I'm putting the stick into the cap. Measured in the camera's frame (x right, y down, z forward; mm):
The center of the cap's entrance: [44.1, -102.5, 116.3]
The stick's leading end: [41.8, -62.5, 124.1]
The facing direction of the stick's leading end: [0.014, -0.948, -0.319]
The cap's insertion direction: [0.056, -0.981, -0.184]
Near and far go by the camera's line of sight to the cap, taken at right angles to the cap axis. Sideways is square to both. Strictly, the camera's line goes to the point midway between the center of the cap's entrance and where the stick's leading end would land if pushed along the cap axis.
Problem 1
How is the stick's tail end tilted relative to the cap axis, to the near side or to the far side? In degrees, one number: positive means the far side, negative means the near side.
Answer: 8

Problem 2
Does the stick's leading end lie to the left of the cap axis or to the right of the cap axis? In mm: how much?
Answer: left, 0.1 mm

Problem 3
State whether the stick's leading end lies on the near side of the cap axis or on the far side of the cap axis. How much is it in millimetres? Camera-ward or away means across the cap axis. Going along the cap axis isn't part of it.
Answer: far side, 0.3 mm
